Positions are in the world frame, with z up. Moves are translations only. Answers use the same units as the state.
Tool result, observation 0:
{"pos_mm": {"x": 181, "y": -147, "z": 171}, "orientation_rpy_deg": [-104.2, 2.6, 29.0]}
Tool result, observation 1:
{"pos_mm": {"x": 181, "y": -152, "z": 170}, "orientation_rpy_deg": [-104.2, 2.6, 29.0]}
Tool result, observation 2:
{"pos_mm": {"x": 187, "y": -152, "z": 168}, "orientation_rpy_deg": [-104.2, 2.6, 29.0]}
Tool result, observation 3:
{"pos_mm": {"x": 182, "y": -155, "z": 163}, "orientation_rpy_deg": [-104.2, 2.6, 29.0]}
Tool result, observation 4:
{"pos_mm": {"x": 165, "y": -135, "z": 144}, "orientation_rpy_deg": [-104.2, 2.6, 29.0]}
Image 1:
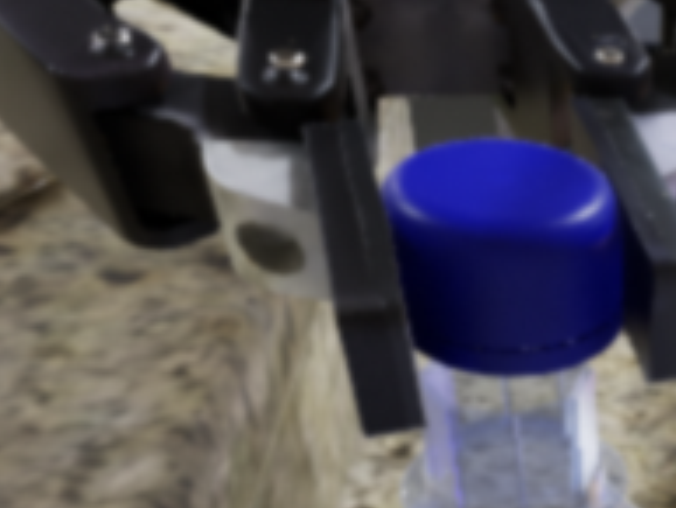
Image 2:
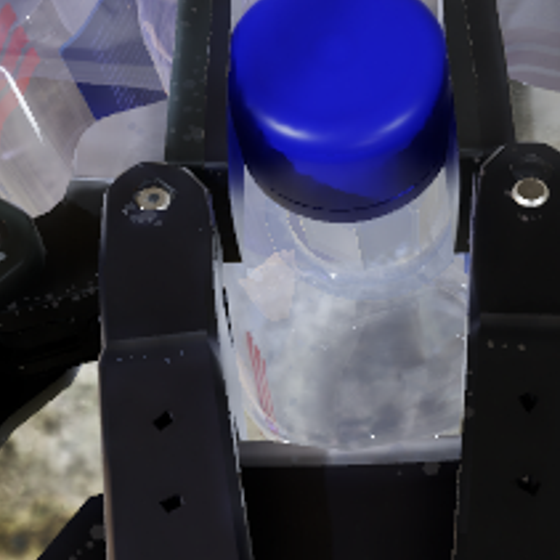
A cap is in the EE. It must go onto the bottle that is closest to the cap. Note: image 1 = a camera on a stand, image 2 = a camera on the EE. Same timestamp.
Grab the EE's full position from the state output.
{"x": 165, "y": -135, "z": 144}
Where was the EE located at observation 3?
{"x": 182, "y": -155, "z": 163}
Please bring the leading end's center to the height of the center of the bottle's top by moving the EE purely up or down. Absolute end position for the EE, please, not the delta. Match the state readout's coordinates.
{"x": 165, "y": -135, "z": 135}
